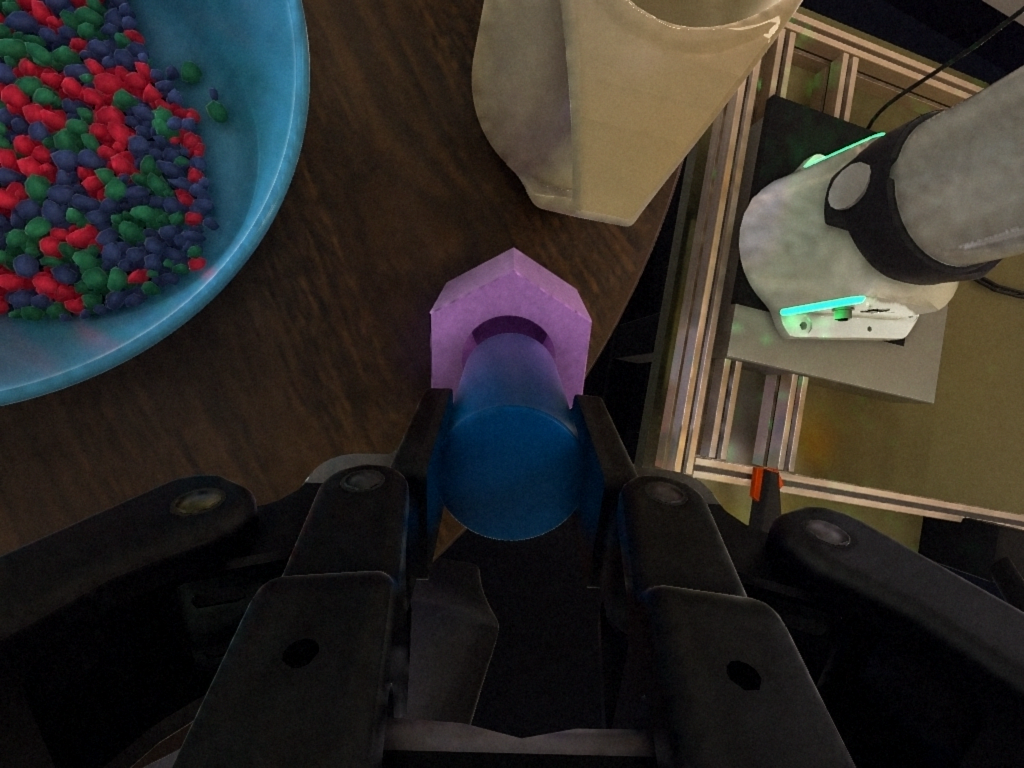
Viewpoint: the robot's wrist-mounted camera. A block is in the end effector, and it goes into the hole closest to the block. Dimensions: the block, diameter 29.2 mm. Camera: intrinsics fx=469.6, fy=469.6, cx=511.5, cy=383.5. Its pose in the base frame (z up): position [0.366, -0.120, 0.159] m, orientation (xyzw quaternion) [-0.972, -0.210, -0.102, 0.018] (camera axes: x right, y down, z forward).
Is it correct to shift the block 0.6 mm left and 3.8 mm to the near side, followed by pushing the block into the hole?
Not yet. Swing the block's rear end 6° to the far side, pivoting on its leading end. Then make that move, and push it straight in.
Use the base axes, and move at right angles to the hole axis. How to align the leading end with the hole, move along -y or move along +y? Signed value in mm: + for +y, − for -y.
+2.8
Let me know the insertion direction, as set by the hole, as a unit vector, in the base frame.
[0.00, 0.46, -0.89]
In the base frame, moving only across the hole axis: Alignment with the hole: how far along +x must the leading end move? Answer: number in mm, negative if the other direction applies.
-2.2
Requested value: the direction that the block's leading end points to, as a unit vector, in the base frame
[0.04, 0.37, -0.93]
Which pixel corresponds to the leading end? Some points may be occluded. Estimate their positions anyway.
(510, 378)
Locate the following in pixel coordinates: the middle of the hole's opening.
(508, 360)
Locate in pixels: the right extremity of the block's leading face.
(557, 379)
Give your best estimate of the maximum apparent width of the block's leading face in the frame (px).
94 px
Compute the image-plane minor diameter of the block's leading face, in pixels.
89 px
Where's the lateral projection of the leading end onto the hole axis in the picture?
(508, 367)
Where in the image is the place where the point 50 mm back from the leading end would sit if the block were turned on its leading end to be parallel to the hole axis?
(508, 475)
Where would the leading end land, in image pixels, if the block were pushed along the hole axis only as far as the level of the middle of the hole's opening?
(510, 372)
